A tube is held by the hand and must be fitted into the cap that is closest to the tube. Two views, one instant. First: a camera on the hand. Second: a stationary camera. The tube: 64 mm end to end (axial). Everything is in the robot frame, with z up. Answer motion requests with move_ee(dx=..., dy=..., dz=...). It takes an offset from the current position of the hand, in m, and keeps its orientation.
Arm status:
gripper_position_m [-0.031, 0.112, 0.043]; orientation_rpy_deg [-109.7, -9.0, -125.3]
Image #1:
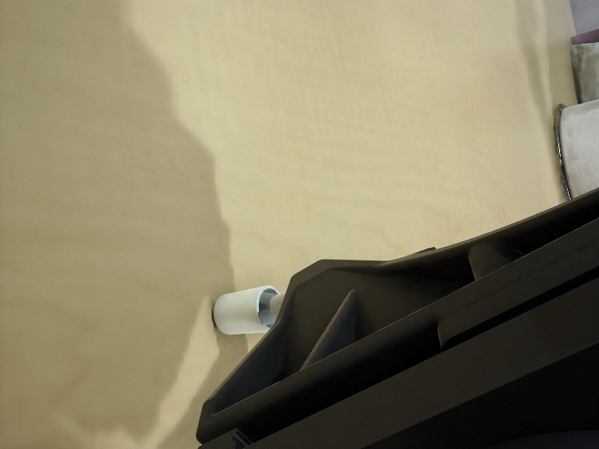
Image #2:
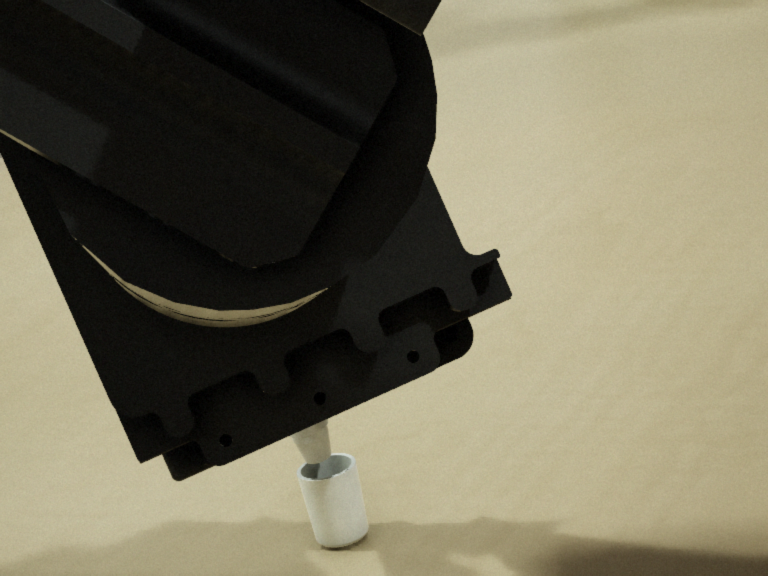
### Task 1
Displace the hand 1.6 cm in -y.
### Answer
move_ee(dx=0.000, dy=-0.016, dz=0.000)
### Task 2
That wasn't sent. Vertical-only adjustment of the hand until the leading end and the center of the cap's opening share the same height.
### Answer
move_ee(dx=0.000, dy=0.000, dz=-0.003)
